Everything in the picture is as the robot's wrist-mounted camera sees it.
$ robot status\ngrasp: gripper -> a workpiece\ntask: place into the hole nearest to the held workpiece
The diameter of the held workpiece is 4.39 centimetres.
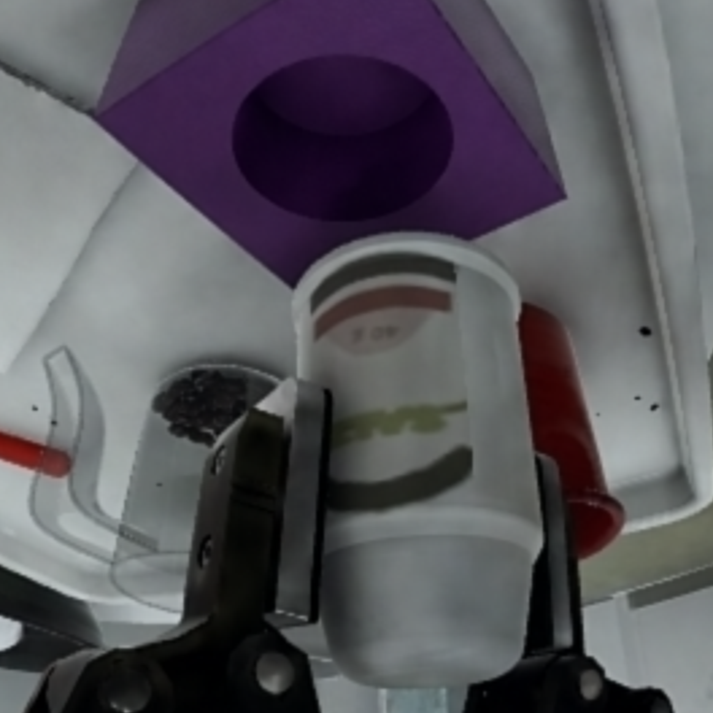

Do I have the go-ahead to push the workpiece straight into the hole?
No. Shift the workpiece 12 mm to the left and 17 mm nearer to the camera. Then guide it straight in.
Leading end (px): (406, 305)
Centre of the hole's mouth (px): (342, 146)
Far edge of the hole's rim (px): (347, 221)
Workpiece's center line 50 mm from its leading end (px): (420, 551)
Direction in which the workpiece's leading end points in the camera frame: [-0.06, -0.72, 0.69]
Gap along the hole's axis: 28 mm
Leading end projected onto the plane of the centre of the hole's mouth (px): (399, 202)
